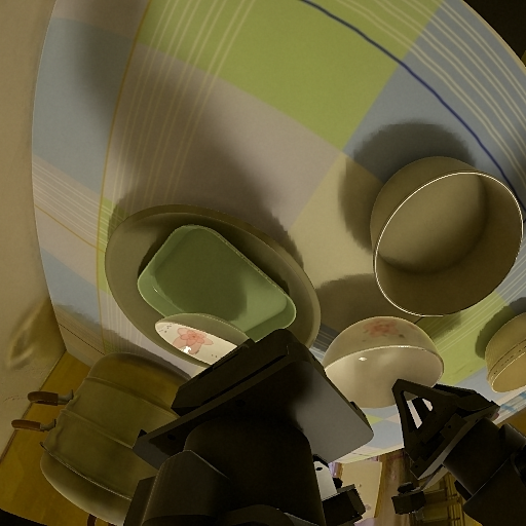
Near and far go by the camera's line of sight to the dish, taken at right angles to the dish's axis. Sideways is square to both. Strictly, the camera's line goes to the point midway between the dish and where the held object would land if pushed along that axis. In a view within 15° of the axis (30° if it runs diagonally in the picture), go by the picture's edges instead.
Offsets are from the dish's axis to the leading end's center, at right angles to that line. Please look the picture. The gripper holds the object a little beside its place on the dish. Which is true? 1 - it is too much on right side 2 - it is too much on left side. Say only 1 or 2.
1
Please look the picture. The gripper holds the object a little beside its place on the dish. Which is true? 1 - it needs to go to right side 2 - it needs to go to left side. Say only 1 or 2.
2
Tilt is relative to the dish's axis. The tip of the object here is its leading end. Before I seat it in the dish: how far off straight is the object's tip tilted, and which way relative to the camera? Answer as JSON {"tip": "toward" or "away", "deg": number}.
{"tip": "toward", "deg": 16}
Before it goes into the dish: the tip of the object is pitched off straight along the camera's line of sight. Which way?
Toward the lens
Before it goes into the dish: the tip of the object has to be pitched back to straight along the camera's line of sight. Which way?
Away from the lens
